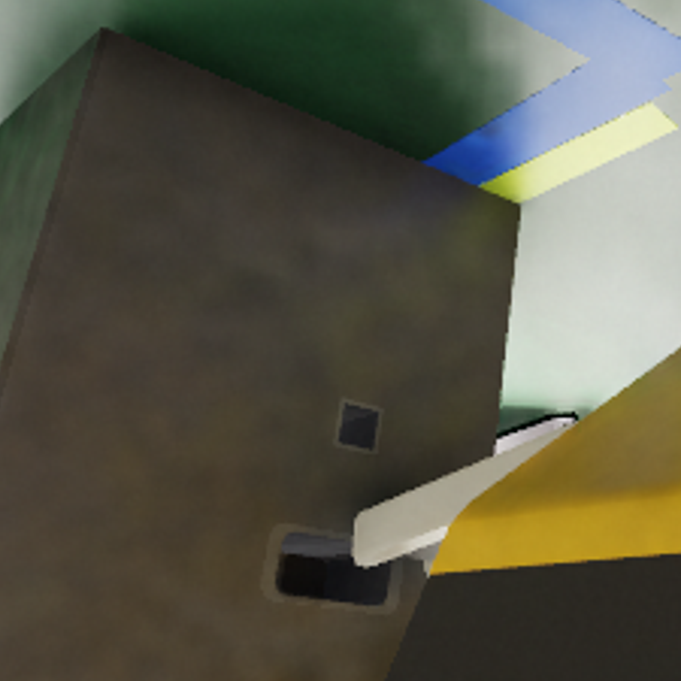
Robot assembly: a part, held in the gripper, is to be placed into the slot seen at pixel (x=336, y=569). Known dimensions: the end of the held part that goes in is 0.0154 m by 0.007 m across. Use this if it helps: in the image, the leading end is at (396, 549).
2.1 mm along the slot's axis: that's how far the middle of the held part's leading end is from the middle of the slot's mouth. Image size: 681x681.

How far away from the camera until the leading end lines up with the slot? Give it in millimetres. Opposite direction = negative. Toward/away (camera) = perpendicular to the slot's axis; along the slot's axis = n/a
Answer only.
-7.8

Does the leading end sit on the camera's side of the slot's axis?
No

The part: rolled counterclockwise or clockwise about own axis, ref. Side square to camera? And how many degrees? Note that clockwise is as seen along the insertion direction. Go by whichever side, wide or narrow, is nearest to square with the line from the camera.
26 degrees clockwise

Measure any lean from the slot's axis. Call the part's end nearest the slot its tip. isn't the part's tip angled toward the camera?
yes

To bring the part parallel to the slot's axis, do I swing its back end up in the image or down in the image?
Down

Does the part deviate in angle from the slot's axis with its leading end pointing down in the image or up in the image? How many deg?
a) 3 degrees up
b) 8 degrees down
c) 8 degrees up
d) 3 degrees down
b

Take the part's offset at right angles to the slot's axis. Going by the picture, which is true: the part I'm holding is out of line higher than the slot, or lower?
higher

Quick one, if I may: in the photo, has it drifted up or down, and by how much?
Up, 1.4 mm
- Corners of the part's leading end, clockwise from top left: (350, 512), (441, 533), (440, 584), (346, 566)
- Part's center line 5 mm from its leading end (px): (421, 539)
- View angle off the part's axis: 41 degrees
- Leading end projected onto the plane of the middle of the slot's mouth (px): (387, 550)
